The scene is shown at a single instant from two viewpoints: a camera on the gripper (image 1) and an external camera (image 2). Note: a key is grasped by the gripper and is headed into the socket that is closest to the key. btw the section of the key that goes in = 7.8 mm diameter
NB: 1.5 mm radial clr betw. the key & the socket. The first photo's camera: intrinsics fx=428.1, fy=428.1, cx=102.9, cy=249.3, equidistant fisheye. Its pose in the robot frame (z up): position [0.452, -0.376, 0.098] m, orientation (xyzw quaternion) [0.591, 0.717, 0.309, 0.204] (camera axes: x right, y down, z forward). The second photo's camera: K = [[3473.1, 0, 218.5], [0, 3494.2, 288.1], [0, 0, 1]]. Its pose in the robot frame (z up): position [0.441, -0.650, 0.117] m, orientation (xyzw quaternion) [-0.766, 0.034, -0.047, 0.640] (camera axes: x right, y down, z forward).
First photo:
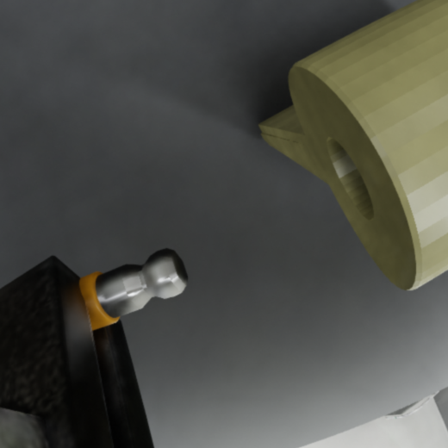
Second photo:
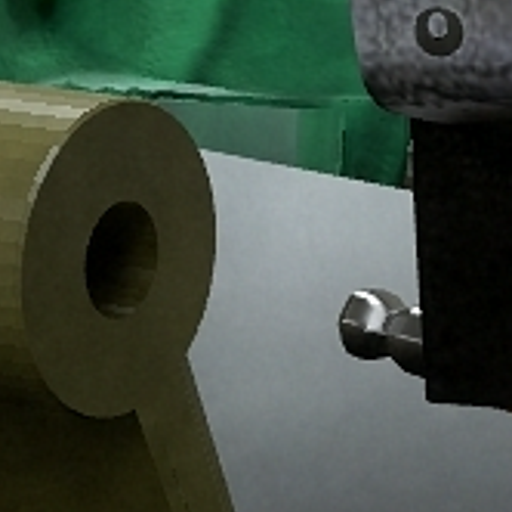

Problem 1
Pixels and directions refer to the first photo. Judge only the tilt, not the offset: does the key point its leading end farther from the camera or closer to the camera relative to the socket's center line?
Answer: Closer
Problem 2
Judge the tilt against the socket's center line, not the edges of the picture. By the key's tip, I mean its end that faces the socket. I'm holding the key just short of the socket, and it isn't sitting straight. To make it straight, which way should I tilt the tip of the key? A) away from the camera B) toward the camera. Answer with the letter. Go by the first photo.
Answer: A
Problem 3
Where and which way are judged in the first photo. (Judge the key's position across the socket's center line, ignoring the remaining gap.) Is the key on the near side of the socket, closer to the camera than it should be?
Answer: No
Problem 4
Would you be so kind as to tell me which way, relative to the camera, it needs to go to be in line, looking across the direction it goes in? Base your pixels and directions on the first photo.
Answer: Toward the camera
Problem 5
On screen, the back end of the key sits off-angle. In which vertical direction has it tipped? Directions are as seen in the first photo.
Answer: Up
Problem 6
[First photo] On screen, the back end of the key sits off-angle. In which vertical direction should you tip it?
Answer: Down
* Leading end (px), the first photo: x=180, y=267
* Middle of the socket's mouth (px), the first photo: x=350, y=179
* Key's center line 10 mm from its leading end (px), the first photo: x=115, y=293
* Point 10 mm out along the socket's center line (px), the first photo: x=278, y=218
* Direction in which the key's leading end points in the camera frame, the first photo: [0.83, -0.37, -0.41]
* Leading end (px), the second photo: x=352, y=318
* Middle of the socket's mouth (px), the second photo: x=121, y=259
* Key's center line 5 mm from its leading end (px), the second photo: x=399, y=332
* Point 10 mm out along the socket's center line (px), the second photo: x=210, y=273
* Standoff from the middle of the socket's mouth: 24 mm
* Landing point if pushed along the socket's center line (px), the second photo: x=136, y=283
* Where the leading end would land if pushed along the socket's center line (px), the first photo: x=344, y=180
